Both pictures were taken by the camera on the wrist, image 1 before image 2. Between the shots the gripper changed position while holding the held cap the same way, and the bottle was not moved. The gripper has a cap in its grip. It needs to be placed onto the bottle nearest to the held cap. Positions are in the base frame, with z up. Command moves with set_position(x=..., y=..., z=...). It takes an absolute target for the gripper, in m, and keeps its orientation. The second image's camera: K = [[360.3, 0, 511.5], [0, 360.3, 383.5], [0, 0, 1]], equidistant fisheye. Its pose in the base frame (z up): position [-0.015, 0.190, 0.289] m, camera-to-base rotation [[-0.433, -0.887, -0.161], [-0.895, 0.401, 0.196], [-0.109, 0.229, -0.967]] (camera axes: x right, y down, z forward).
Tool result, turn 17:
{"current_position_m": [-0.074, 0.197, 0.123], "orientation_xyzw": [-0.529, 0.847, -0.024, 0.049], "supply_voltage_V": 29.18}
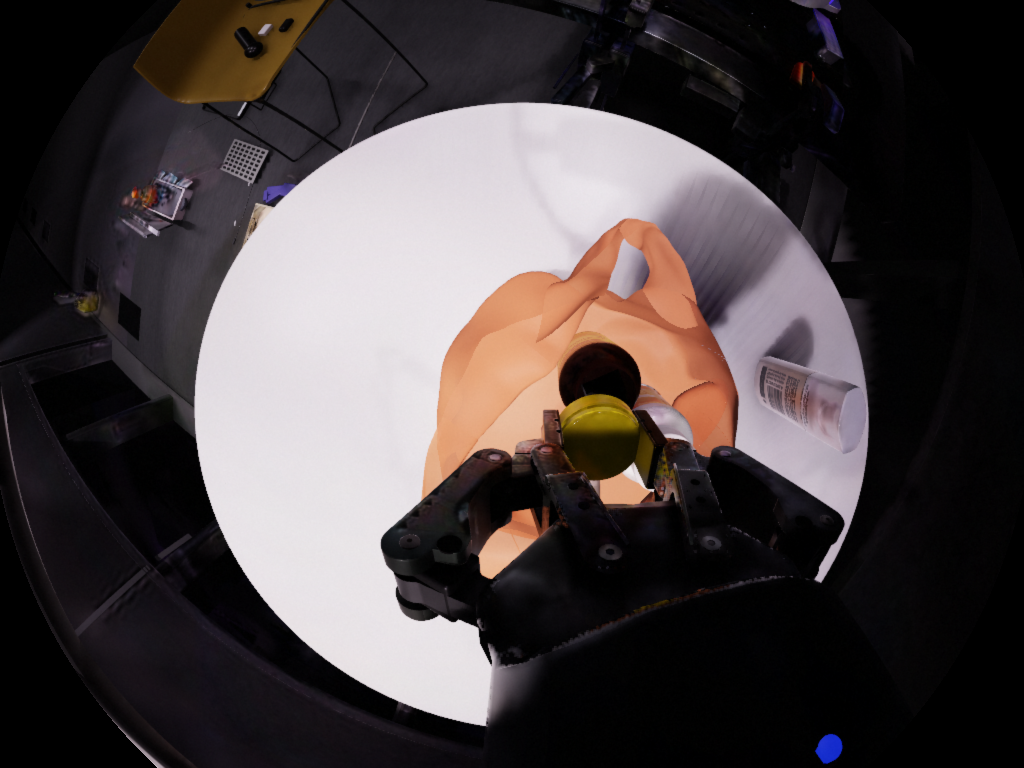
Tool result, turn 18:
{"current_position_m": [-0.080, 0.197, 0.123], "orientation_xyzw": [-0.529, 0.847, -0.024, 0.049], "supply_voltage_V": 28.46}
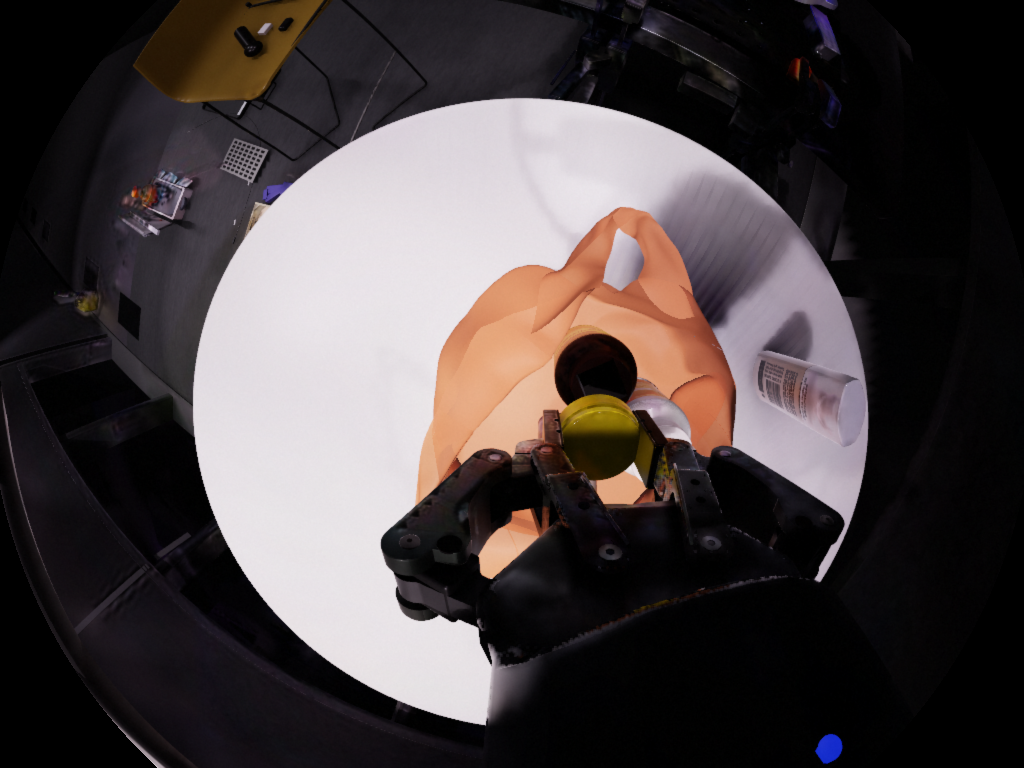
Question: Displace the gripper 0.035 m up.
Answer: set_position(x=-0.080, y=0.197, z=0.158)
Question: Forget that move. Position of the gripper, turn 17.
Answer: [-0.074, 0.197, 0.123]
